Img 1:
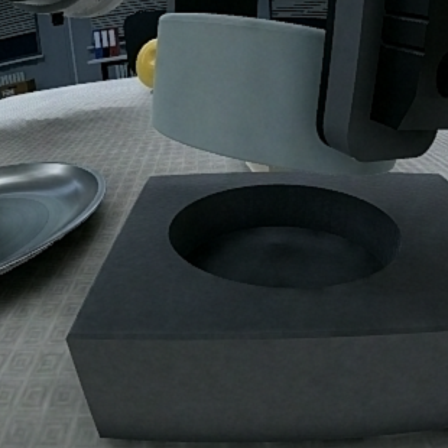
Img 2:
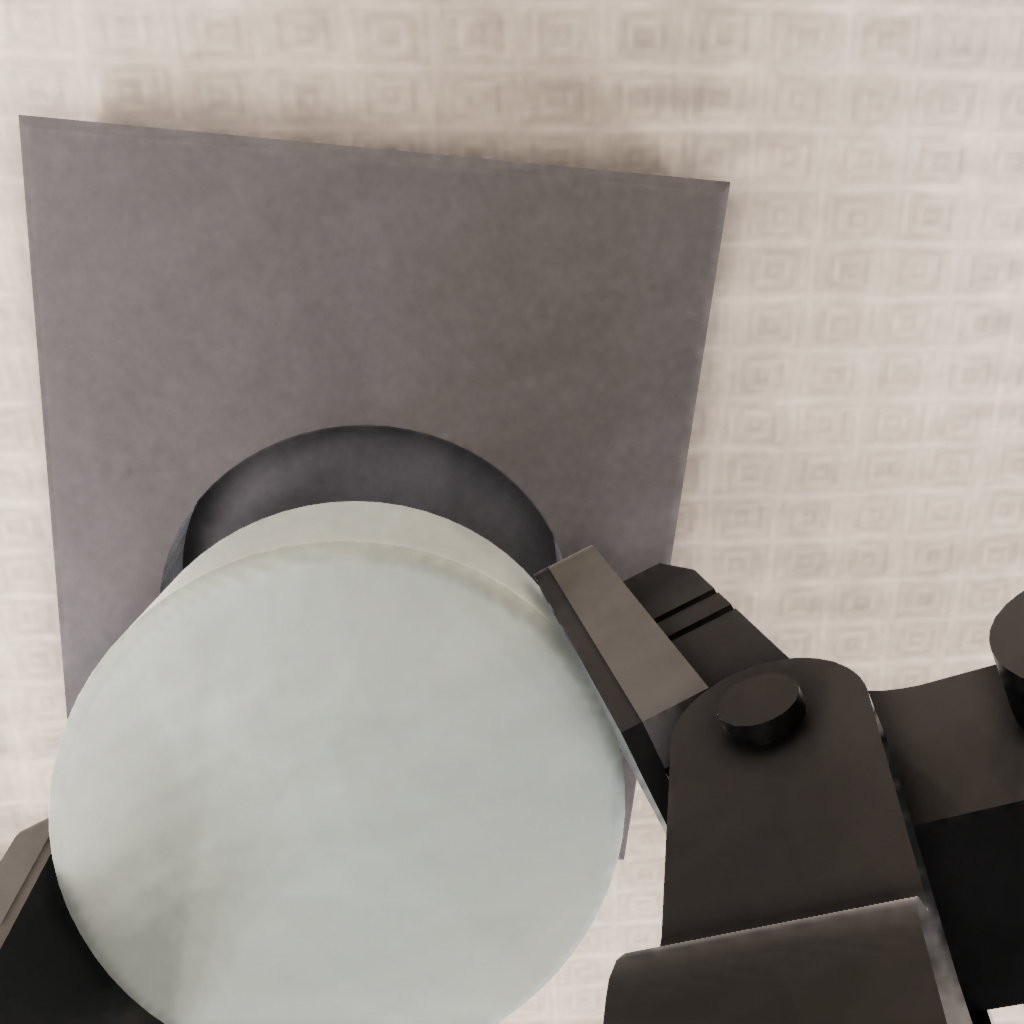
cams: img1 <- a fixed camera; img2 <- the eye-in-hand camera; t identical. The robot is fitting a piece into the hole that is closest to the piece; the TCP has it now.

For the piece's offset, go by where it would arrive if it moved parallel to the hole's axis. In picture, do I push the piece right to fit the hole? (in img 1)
Yes
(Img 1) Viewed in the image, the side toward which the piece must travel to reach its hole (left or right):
Right
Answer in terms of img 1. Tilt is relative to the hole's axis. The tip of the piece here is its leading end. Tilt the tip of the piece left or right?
Right
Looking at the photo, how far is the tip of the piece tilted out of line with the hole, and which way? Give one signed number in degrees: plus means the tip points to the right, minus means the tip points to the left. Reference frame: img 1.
-10°
